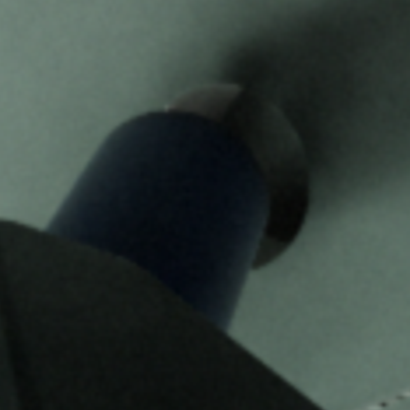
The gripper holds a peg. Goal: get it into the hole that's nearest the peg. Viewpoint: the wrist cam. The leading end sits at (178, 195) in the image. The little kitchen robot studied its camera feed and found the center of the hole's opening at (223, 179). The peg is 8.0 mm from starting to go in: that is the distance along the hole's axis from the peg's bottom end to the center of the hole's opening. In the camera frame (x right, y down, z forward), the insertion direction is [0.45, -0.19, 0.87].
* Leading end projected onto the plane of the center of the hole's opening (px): (223, 181)
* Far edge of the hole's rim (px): (147, 202)
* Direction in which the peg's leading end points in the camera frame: [0.14, -0.43, 0.89]
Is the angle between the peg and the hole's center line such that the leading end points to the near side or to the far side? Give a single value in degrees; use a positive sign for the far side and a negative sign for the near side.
13.1
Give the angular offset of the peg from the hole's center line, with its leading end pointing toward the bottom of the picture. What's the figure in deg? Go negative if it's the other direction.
-18.8
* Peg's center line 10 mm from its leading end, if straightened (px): (114, 214)
